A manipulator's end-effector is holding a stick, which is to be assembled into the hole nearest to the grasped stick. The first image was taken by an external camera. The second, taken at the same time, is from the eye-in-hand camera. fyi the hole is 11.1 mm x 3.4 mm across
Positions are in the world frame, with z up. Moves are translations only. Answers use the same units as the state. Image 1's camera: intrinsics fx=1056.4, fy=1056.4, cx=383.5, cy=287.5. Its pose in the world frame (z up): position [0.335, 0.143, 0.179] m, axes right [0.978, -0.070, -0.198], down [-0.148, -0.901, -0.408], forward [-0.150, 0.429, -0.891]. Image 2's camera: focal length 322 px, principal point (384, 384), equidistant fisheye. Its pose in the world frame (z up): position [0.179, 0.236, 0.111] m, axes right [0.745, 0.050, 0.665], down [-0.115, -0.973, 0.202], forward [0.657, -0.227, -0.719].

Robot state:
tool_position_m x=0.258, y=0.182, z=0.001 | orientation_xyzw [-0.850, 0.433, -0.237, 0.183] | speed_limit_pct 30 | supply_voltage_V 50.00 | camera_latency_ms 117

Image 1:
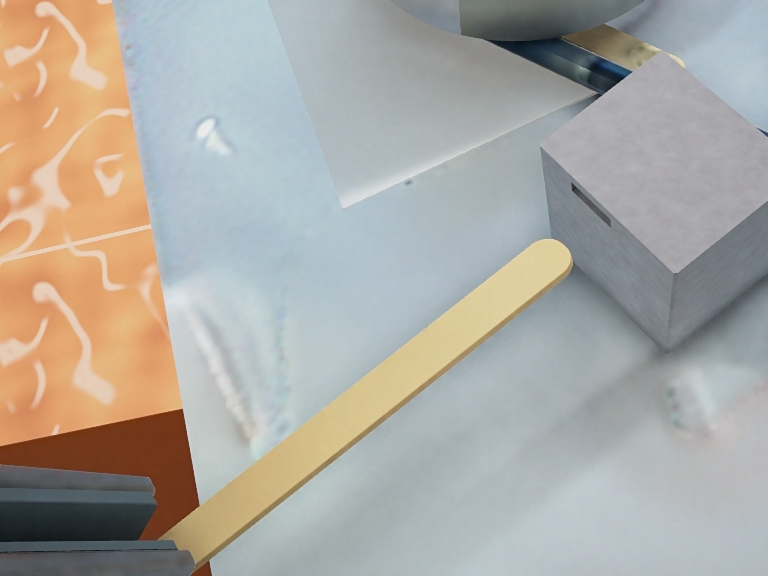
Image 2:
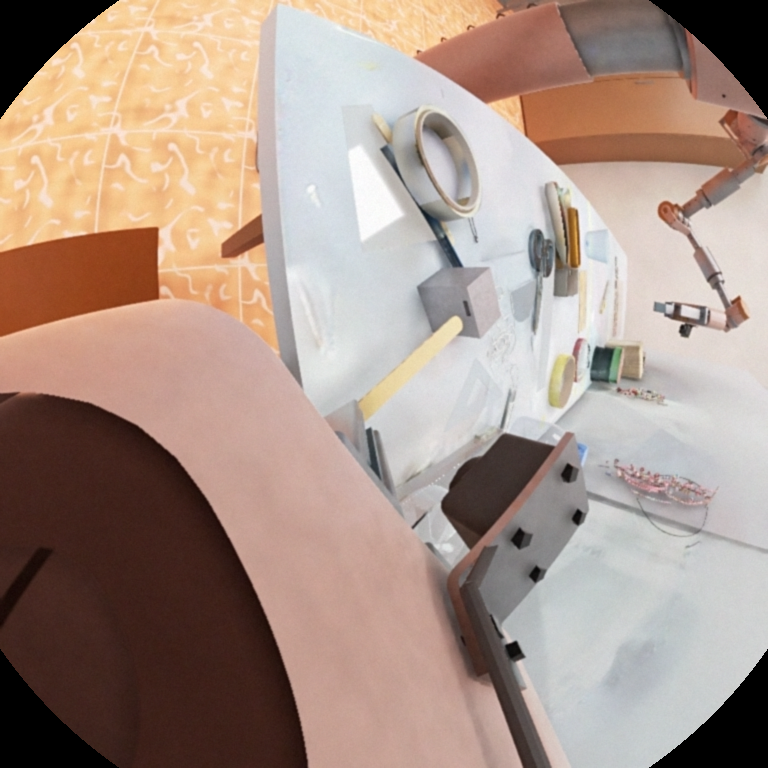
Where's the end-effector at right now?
x=0.258, y=0.182, z=0.001
